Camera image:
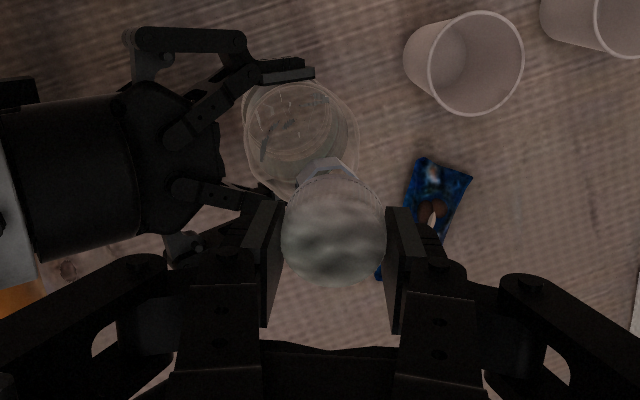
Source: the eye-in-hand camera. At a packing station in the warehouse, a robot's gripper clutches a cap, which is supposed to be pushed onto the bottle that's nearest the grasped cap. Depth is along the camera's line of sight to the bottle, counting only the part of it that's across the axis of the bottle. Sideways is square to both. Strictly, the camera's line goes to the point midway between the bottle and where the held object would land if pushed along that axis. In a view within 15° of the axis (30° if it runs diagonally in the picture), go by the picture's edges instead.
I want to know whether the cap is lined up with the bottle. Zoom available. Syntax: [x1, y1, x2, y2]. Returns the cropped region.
[170, 100, 370, 300]
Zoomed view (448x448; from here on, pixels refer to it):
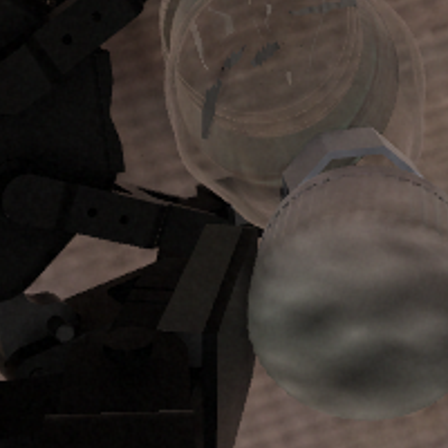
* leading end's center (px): (368, 265)
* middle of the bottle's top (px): (360, 214)
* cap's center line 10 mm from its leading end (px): (366, 299)
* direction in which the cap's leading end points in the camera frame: [0.05, -0.43, 0.90]
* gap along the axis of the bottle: 41 mm
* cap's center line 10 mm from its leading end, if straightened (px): (381, 292)
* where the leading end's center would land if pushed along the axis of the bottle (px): (327, 181)

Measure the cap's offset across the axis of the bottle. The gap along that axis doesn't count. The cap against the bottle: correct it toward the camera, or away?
away

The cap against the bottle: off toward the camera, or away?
toward the camera

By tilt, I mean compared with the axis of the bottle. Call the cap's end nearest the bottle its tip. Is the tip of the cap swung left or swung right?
It's swung right.

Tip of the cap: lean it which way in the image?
Left
